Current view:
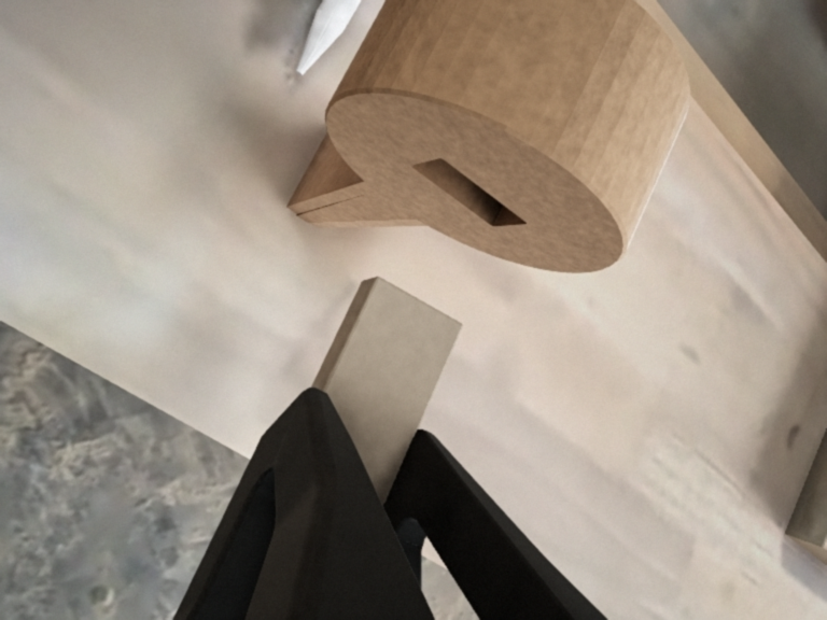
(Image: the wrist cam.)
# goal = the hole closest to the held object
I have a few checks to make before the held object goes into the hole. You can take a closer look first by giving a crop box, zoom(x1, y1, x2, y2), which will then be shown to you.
zoom(220, 110, 670, 560)
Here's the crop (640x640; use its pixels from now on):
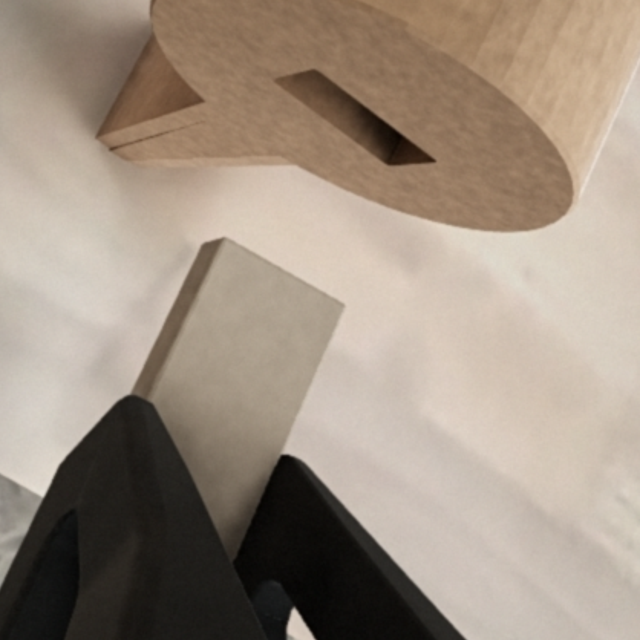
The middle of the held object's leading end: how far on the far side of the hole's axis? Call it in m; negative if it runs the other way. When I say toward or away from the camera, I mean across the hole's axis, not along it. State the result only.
0.0003
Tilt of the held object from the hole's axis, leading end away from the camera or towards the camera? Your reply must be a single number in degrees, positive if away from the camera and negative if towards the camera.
3
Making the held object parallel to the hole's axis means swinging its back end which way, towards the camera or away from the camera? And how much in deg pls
Away, 3°
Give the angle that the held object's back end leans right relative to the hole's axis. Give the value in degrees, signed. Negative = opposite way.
2
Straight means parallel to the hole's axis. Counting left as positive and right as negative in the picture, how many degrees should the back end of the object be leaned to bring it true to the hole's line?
2°
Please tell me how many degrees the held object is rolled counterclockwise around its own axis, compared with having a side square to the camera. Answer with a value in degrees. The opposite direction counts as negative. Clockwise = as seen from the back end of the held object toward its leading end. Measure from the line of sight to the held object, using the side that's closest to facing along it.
-19
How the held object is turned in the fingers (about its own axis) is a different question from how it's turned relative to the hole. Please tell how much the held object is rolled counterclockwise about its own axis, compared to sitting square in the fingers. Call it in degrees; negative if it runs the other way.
7
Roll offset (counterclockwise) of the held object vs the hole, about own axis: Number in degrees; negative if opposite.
8
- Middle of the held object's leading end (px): [275, 273]
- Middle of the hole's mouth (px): [354, 120]
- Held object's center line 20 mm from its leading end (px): [206, 422]
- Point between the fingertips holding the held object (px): [183, 462]
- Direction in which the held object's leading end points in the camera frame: [0.40, -0.89, 0.23]
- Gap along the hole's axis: 0.0220 m
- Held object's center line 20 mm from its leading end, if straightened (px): [201, 420]
